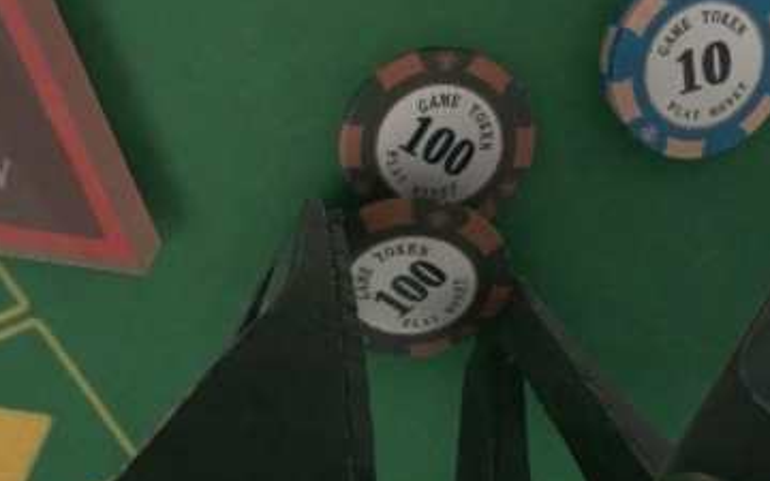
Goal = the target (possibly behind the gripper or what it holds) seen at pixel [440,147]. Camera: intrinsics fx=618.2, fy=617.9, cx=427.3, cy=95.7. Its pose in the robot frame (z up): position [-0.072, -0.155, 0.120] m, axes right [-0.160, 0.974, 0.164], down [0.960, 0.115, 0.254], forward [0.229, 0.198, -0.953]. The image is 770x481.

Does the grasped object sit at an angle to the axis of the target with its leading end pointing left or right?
right

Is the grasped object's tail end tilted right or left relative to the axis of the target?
left

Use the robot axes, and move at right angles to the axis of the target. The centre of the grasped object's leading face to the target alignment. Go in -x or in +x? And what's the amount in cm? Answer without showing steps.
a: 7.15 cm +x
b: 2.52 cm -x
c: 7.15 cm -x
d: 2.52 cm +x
b

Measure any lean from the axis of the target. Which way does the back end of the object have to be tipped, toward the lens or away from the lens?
Toward the lens

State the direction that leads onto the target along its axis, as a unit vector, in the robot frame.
[0.00, 0.00, -1.00]

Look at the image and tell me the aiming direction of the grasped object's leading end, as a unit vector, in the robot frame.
[-0.24, 0.05, -0.97]

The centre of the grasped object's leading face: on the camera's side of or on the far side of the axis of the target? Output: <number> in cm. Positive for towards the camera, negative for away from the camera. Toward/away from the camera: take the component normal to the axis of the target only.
-2.09

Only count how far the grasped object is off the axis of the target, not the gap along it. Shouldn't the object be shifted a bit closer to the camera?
Yes

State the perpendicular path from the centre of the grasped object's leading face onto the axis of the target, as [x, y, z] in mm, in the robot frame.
[-25.2, 3.0, 0.0]
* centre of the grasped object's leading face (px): x=410, y=275
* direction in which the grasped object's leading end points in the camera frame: [-0.08, -0.47, 0.88]
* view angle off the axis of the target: 22 deg
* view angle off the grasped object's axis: 44 deg
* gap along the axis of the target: 0.59 cm
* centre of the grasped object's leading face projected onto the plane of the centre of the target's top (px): x=406, y=260
